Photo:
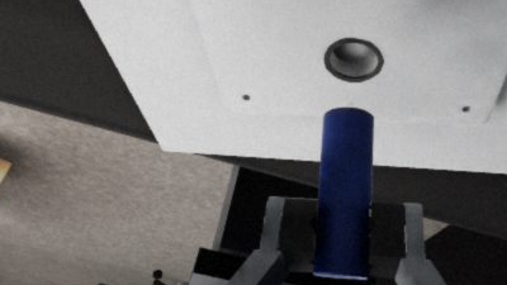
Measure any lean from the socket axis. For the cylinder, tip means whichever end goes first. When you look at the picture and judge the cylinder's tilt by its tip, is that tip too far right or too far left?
The tip is too far left.
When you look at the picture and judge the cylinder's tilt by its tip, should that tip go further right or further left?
The tip should go further right.
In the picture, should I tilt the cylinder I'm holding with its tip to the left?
No
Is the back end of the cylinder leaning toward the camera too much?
No
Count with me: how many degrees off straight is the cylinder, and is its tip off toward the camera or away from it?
16.7 degrees, toward the camera.
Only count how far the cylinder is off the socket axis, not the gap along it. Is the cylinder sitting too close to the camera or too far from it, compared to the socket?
Too close
